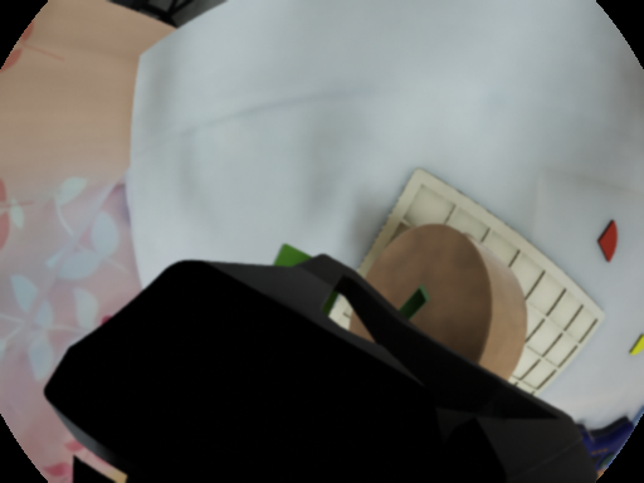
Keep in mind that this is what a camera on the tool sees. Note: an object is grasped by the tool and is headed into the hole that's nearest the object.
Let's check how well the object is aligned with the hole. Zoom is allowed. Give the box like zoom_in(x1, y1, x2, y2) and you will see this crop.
zoom_in(290, 230, 480, 420)
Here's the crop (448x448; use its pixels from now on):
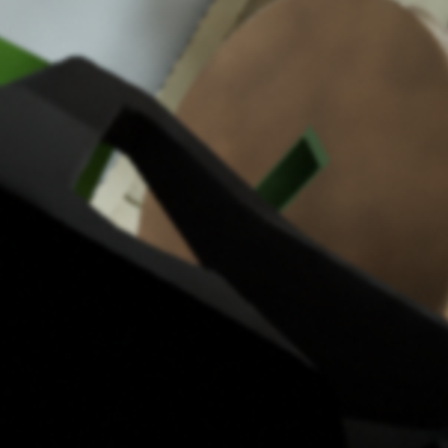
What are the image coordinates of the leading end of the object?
[94, 178]
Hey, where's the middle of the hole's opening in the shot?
[259, 206]
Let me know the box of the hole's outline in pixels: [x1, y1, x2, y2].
[207, 135, 320, 269]
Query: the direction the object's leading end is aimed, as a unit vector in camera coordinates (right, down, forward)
[0.84, 0.45, 0.30]
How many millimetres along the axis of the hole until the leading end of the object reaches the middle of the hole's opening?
32.0 mm
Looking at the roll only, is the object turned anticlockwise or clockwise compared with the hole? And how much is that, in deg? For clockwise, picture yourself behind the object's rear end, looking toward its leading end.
31 degrees anticlockwise
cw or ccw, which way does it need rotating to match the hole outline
cw
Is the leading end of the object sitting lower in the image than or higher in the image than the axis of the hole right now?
lower
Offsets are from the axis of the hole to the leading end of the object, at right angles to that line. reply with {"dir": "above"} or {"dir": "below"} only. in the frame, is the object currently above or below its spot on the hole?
{"dir": "below"}
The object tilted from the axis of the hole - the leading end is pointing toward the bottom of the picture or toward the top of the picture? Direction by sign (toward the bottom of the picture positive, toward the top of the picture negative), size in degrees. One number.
7
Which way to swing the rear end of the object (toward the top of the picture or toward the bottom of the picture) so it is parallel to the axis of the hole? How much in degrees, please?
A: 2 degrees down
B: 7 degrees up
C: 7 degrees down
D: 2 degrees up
C
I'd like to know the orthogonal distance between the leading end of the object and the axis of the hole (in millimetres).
2.7
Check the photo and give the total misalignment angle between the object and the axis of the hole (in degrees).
7
